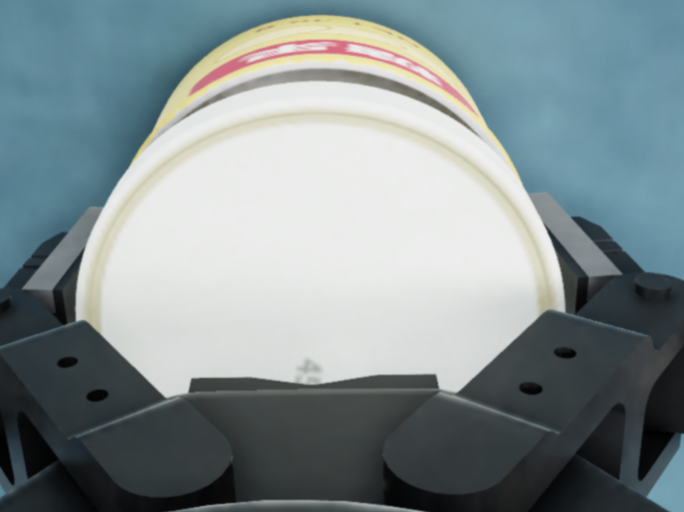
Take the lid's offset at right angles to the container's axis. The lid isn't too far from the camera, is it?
Yes, it is.
